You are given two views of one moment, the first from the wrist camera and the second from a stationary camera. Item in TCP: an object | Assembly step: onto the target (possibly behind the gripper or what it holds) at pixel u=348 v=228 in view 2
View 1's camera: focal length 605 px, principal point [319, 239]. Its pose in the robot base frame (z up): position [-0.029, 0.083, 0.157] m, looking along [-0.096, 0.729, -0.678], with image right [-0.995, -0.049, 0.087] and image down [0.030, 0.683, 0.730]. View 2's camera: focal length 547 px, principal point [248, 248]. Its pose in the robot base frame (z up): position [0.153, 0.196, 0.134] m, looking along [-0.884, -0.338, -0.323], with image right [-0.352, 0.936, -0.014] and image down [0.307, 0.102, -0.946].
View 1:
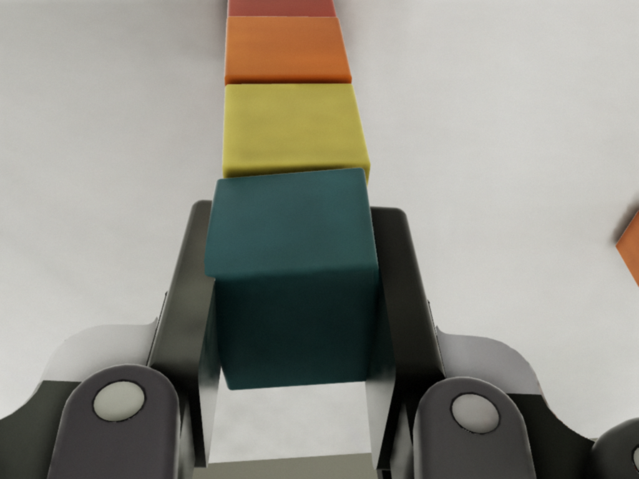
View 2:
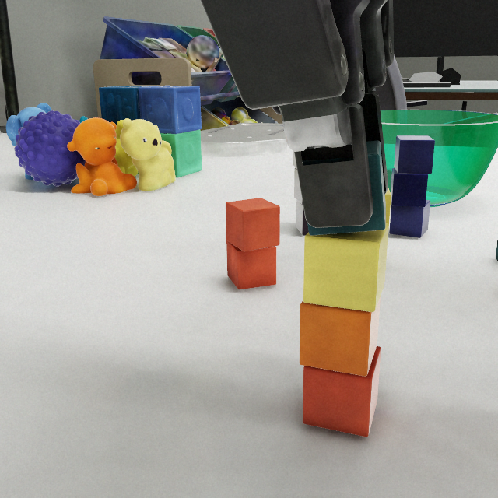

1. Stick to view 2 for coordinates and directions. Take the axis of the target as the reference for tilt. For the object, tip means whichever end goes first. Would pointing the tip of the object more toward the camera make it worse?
No

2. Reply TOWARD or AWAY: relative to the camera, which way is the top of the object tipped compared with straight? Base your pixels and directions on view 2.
TOWARD

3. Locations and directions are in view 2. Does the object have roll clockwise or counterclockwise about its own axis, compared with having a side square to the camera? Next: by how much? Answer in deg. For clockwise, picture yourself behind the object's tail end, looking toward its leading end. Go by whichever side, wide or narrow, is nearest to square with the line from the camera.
6 degrees clockwise
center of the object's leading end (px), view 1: [297, 229]
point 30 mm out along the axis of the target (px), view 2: [352, 144]

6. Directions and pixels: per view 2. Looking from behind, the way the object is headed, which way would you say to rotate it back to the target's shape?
Clockwise.
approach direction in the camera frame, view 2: [0.01, 0.95, 0.32]
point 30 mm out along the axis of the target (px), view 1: [308, 358]
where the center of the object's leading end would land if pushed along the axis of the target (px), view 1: [296, 219]
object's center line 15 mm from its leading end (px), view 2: [344, 180]
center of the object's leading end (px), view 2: [349, 221]
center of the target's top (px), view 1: [296, 218]
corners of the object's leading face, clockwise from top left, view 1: [215, 176], [364, 164], [368, 275], [239, 285]

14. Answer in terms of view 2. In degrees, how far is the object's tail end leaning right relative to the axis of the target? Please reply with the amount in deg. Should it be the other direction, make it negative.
-8

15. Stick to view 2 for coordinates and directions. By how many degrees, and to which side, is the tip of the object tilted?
8° to the right
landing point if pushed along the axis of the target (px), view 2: [348, 228]

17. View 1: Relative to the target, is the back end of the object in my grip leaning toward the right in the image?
No

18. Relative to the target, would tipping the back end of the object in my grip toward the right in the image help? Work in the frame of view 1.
Yes
